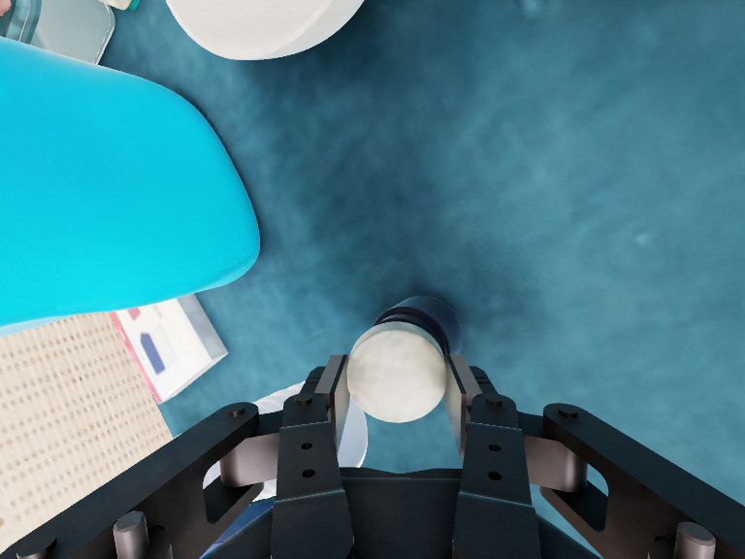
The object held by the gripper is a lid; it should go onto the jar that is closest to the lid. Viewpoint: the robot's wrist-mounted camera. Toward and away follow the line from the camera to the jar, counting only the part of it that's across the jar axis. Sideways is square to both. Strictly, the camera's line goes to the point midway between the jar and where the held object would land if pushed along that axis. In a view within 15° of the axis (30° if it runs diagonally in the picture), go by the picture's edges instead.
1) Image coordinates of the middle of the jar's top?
(398,356)

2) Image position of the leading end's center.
(396,366)

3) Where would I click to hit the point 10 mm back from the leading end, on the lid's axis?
(396,377)

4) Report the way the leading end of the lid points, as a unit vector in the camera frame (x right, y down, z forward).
[0.05, -0.23, 0.97]

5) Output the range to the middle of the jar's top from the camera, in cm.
17.2 cm

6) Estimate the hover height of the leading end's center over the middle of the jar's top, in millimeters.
9.8 mm

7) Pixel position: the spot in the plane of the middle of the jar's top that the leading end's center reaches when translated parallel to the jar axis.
(405,357)

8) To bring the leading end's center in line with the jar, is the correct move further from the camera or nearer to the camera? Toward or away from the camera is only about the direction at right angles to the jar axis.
Further

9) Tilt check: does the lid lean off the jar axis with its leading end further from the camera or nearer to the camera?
Further

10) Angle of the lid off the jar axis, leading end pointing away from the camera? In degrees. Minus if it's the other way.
16
